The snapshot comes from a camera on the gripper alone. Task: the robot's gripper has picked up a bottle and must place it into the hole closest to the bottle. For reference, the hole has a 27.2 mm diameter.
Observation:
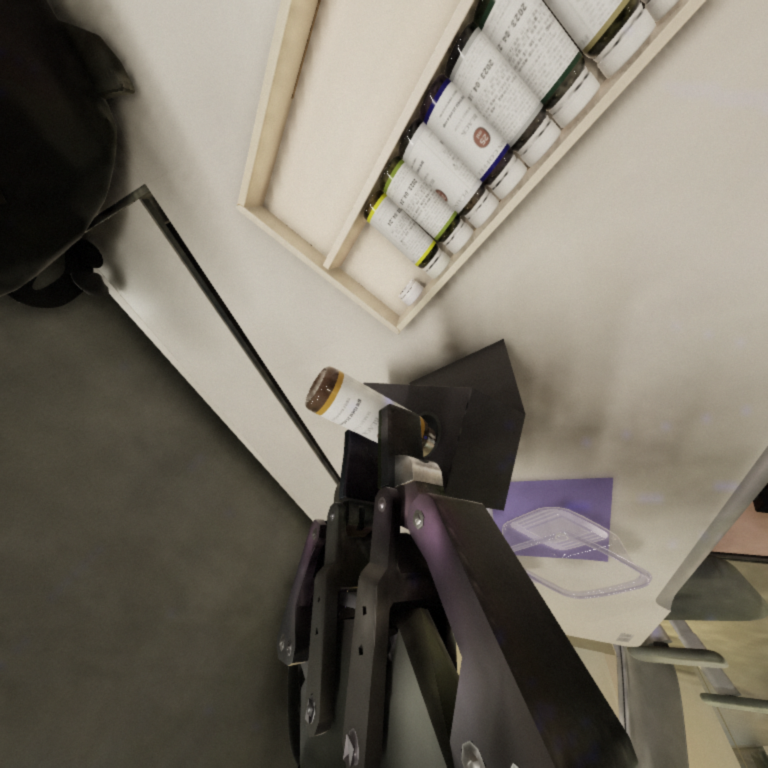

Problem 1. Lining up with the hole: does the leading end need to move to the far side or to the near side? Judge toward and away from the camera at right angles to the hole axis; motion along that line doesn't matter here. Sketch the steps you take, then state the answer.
Leading end at (424, 442), hole at (423, 434)
Gap along the axis ≈ 11.9 mm
Pushed straight in, it lands at (438, 446)
Its miss has a component of 18.3 px to the near side
Scale that way ≈ 1.09 px/mm
Offset = 18.3 / 1.09 = 16.8 mm
Final answer: far side

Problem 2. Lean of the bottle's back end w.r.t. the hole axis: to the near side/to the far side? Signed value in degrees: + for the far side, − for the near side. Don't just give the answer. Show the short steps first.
Leading end at (424, 442)
50 mm back along its center line: (353, 405)
If it were straight, that would be at (351, 420)
The difference has a component of 3.5 px to the far side
At about 0.84 px/mm, that's 3.5 / 0.84 = 4.2 mm
Its back end leans asin(4.2 / 50) = 5° that way, so its leading end points to the near side
Final answer: +5

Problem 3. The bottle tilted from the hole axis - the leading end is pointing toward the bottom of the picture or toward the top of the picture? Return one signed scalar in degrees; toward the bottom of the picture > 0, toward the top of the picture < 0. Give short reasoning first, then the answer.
Leading end at (424, 442)
50 mm back along its center line: (353, 405)
If it were straight, that would be at (351, 420)
The difference has a component of 15.0 px toward the top of the picture
At about 2.0 px/mm, that's 15.0 / 2.0 = 7.5 mm
Its back end leans asin(7.5 / 50) = 9° that way, so its leading end points toward the bottom of the picture
Final answer: +9

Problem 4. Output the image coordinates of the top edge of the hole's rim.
(428, 414)

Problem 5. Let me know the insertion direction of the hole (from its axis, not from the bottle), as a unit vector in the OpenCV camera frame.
[0.81, 0.33, 0.49]

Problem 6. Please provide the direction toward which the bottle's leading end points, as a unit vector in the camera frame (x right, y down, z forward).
[0.79, 0.47, 0.39]

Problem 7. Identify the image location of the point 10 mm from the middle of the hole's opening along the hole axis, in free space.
(411, 430)
